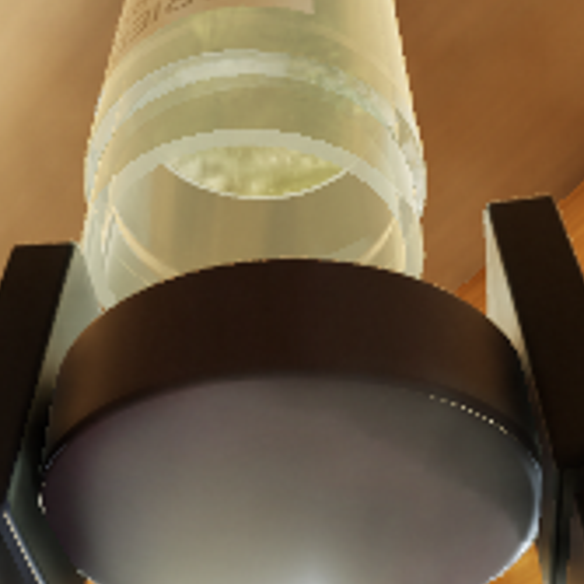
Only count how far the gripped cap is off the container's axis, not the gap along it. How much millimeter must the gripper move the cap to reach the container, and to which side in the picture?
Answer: 3.8 mm to the left

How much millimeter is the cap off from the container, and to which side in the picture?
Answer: 3.8 mm to the right

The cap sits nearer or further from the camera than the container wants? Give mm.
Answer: Nearer, 3.1 mm.

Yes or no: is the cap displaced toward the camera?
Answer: Yes
